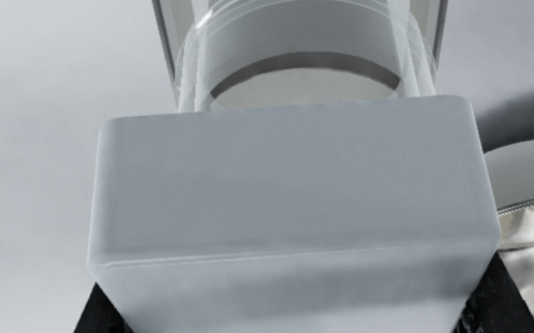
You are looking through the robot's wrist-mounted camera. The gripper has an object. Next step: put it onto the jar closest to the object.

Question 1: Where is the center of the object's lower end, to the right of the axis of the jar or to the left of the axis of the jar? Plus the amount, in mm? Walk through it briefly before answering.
Leading end at (292, 195), jar at (309, 139)
Gap along the axis ≈ 11.7 mm
Pushed straight on, it lands at (290, 149)
Its miss has a component of 19.6 px left
Scale that way ≈ 5.0 px/mm
Offset = 19.6 / 5.0 = 3.9 mm
So: left, 3.9 mm
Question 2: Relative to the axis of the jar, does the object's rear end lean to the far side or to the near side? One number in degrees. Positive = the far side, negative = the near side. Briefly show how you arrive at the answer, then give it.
Leading end at (292, 195)
20 mm back along its center line: (299, 295)
If it were straight, that would be at (296, 287)
The difference has a component of 9.7 px to the far side
At about 2.92 px/mm, that's 9.7 / 2.92 = 3.3 mm
Its rear end leans asin(3.3 / 20) = 9° that way, so its leading end points to the near side
So: 9
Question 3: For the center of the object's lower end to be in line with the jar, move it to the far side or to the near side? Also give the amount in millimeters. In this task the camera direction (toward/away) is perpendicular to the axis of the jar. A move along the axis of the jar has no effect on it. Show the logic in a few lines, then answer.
Leading end at (292, 195), jar at (309, 139)
Gap along the axis ≈ 11.7 mm
Pushed straight on, it lands at (290, 149)
Its miss has a component of 8.4 px to the far side
Scale that way ≈ 3.33 px/mm
Offset = 8.4 / 3.33 = 2.5 mm
So: near side, 2.5 mm
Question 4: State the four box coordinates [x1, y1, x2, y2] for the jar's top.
[176, 38, 437, 216]
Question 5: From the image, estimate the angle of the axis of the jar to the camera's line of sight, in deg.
48°
